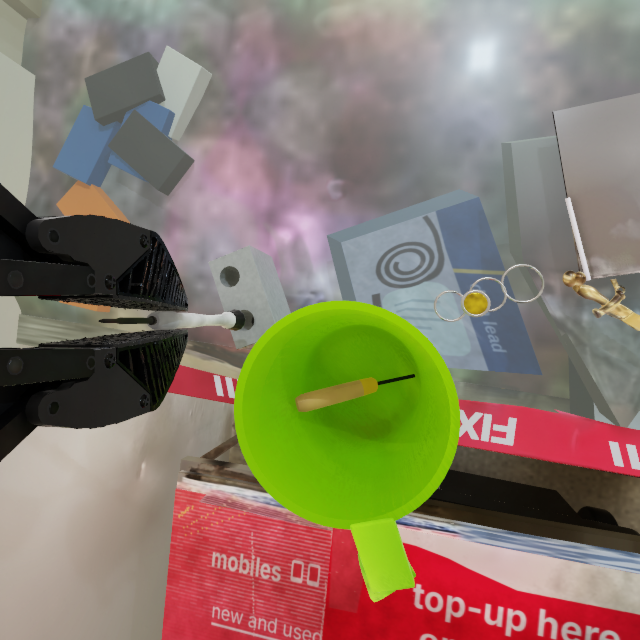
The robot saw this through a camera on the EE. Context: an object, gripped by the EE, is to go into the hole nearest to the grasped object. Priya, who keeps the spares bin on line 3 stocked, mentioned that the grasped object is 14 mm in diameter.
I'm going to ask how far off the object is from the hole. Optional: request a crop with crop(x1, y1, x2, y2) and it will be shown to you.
crop(180, 270, 280, 370)
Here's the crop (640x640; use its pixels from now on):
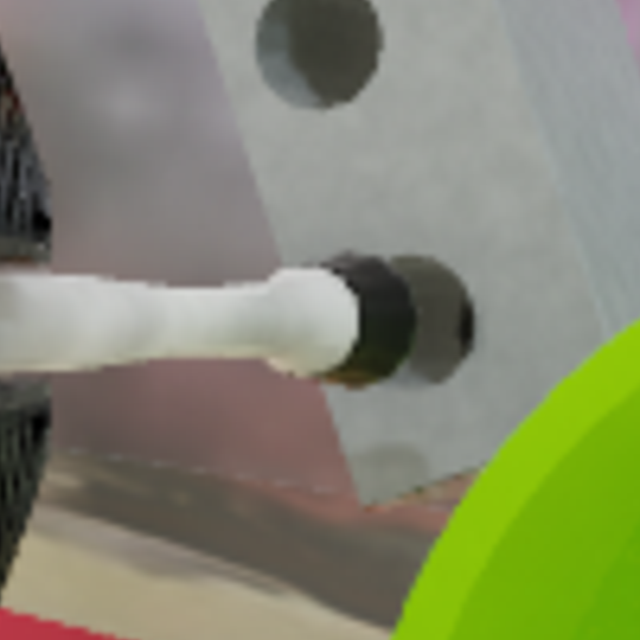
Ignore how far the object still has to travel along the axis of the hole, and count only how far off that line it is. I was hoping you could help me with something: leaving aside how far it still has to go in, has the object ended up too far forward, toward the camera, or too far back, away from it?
forward
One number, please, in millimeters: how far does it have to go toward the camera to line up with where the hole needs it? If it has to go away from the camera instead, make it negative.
-4.5 mm
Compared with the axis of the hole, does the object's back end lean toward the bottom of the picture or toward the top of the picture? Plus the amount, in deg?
0.9° down
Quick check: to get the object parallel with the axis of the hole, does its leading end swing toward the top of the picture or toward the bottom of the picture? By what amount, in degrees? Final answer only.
0.9° down
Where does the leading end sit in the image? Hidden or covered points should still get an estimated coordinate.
(357, 320)
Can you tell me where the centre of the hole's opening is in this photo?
(409, 323)
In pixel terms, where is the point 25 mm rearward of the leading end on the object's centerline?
(256, 321)
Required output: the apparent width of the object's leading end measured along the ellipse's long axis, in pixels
137
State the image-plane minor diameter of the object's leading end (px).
127
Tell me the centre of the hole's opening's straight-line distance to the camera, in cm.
30.8 cm
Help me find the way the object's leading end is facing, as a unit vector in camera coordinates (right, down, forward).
[0.18, 0.00, 0.98]
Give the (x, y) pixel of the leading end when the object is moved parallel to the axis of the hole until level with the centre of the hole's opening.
(447, 323)
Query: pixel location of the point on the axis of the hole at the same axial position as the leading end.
(316, 319)
